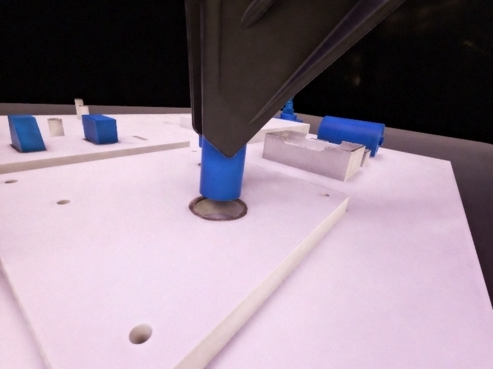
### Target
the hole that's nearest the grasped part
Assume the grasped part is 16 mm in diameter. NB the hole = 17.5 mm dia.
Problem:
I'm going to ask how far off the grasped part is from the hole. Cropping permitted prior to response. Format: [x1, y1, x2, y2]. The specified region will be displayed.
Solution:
[160, 120, 270, 230]
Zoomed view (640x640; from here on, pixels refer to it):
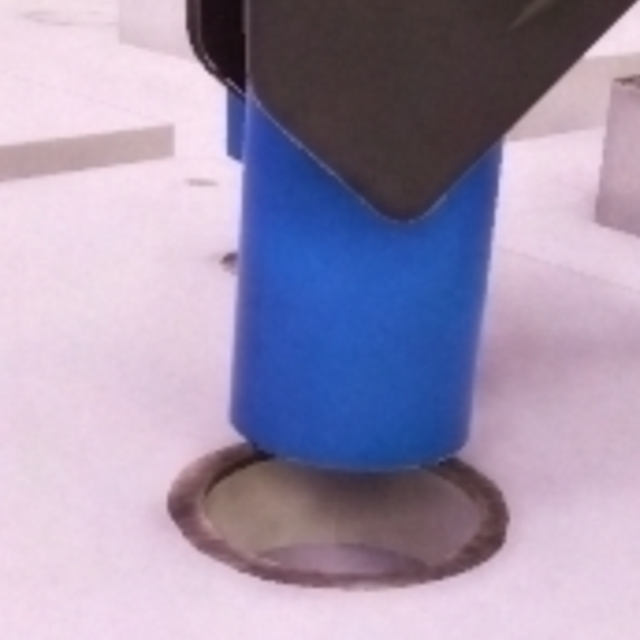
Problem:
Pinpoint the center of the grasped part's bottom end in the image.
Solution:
(350, 427)
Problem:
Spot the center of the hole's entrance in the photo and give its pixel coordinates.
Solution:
(343, 502)
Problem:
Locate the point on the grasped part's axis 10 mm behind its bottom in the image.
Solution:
(363, 283)
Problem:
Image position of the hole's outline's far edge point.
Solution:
(347, 443)
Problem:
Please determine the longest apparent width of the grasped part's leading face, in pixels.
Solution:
242
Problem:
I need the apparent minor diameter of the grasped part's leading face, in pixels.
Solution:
86
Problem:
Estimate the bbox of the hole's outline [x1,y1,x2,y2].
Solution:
[201, 443, 481, 573]
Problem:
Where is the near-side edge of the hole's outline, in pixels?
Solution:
(339, 574)
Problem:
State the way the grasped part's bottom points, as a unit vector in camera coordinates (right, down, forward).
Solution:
[-0.12, 0.94, 0.31]
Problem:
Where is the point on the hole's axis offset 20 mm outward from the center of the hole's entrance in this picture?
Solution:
(362, 198)
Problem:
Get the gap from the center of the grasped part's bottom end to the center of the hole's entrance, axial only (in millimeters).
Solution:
2.9
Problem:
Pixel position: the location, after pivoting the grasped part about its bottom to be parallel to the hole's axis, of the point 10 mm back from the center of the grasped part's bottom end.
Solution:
(358, 285)
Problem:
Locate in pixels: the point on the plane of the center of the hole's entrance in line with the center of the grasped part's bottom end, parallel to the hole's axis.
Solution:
(347, 466)
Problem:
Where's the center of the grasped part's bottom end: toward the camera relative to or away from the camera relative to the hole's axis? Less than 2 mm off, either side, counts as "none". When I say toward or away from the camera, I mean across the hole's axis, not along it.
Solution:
Away
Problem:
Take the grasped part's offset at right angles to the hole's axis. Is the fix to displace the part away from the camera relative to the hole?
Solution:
No
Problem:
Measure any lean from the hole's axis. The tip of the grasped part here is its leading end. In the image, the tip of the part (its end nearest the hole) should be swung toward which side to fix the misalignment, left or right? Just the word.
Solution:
right
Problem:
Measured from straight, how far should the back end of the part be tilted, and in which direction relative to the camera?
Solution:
3°, toward the camera
